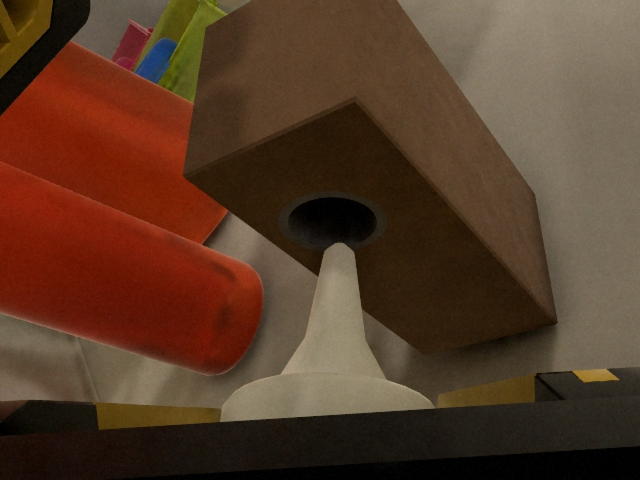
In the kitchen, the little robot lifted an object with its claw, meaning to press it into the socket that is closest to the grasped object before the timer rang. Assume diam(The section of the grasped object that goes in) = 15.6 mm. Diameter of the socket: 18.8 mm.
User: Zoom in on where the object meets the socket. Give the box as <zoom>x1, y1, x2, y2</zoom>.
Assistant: <zoom>210, 140, 550, 480</zoom>
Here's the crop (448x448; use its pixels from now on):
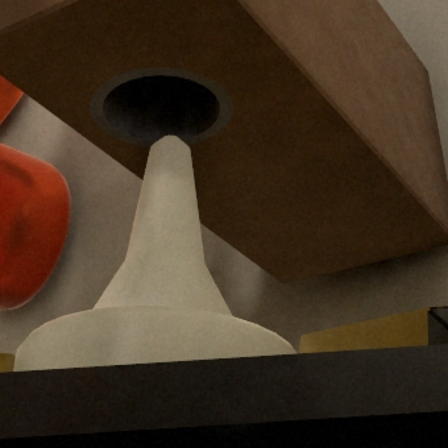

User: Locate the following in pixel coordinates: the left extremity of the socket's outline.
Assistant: (102, 109)

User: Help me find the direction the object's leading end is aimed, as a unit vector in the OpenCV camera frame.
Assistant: [0.05, -0.83, 0.55]

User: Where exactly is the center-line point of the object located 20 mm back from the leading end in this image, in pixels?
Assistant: (166, 251)

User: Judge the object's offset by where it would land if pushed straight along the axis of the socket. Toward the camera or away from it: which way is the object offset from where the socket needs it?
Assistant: Away

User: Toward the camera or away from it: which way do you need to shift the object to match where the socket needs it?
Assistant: Toward

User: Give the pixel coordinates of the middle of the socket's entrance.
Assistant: (161, 110)

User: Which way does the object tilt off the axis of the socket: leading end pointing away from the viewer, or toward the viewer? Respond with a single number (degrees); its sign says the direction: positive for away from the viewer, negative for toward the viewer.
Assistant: +1

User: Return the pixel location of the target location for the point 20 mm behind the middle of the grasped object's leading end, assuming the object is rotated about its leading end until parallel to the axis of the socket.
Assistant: (169, 252)

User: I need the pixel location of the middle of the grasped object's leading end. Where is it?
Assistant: (170, 140)

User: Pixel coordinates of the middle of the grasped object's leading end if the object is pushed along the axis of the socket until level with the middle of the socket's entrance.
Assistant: (170, 122)
